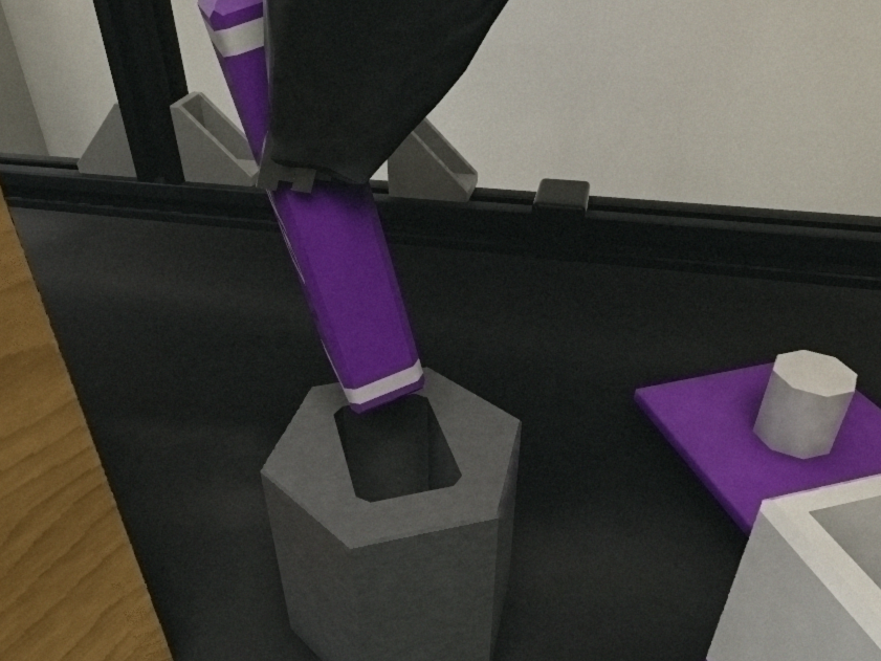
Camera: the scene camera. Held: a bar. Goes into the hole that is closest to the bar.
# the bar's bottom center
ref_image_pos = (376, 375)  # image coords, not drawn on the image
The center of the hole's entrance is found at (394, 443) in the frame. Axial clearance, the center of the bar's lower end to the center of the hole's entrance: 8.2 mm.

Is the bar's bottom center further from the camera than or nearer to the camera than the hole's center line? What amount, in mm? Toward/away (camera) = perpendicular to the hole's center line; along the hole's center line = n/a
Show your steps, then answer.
Bottom at (376, 375), hole at (394, 443)
Gap along the axis ≈ 8.2 mm
Pushed straight in, it lands at (378, 411)
Its miss has a component of 32.8 px further from the camera
Scale that way ≈ 3.74 px/mm
Offset = 32.8 / 3.74 = 8.8 mm
Final answer: further, 8.8 mm
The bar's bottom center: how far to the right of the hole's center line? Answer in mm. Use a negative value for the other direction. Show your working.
Bottom at (376, 375), hole at (394, 443)
Gap along the axis ≈ 8.2 mm
Pushed straight in, it lands at (378, 411)
Its miss has a component of 13.7 px to the left
Scale that way ≈ 5.69 px/mm
Offset = 13.7 / 5.69 = 2.4 mm
Final answer: -2.4
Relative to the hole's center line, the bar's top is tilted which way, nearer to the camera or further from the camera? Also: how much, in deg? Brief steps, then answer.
If it were straight, the bar would be seen about 53° from end-on
It's seen about 55° from end-on
Its top leans 55 - 53 = 2° further from the camera, so its bottom points nearer to the camera
Final answer: further, 2 degrees
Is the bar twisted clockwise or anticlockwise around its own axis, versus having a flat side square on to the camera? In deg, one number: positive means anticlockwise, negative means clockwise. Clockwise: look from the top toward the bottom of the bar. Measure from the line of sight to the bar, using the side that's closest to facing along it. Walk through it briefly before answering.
Across its bottom, its midline runs from (341, 388) to (410, 361)
Square to the camera, that would run from (340, 386) to (411, 363)
So it's rolled about 6° anticlockwise
Final answer: +6
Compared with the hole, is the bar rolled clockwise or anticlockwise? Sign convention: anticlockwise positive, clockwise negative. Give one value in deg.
+5
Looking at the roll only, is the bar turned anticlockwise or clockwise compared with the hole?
anticlockwise
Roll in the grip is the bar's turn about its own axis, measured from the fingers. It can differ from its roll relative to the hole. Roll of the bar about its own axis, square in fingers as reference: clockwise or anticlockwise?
anticlockwise
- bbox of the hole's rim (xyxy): [331, 391, 465, 505]
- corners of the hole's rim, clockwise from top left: (331, 408), (424, 391), (465, 483), (358, 505)
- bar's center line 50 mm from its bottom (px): (283, 90)
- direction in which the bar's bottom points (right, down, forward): [0.25, 0.79, 0.56]
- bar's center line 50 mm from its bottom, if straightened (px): (357, 79)
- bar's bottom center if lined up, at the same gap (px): (392, 406)
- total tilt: 12 degrees
